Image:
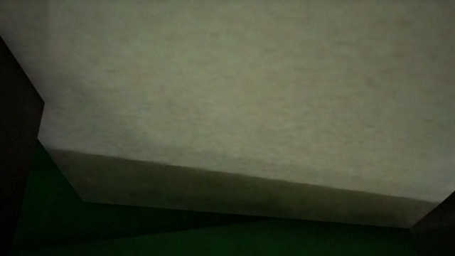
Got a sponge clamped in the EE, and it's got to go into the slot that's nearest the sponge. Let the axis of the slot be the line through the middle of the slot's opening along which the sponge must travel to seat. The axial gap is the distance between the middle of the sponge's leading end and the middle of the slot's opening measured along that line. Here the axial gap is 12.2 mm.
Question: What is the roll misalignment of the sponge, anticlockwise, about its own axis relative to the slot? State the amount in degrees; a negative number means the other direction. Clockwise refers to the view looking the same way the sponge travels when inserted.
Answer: -10

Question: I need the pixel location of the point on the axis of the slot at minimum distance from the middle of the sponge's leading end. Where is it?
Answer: [126, 158]

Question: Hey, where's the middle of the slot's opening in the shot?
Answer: [138, 181]

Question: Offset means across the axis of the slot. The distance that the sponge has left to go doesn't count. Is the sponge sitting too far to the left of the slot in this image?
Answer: No

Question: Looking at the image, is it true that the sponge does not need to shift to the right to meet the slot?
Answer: Yes

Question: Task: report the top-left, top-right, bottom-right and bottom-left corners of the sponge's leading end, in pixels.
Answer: [104, 103], [403, 124], [411, 229], [82, 203]

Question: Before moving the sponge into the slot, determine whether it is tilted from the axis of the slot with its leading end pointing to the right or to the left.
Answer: Left

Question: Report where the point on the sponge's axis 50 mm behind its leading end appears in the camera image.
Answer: [264, 13]

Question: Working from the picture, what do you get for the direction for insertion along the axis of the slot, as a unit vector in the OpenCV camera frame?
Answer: [0.09, 0.52, 0.85]

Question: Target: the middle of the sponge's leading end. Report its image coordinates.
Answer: [249, 162]

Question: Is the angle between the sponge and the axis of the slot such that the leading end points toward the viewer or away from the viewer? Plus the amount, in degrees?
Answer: Away, 6°

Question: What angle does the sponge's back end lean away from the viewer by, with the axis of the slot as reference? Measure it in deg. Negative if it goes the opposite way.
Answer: -6

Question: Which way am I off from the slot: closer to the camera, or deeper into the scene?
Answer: Closer to the camera.

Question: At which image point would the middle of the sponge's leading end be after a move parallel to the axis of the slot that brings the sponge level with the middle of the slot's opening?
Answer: [251, 186]
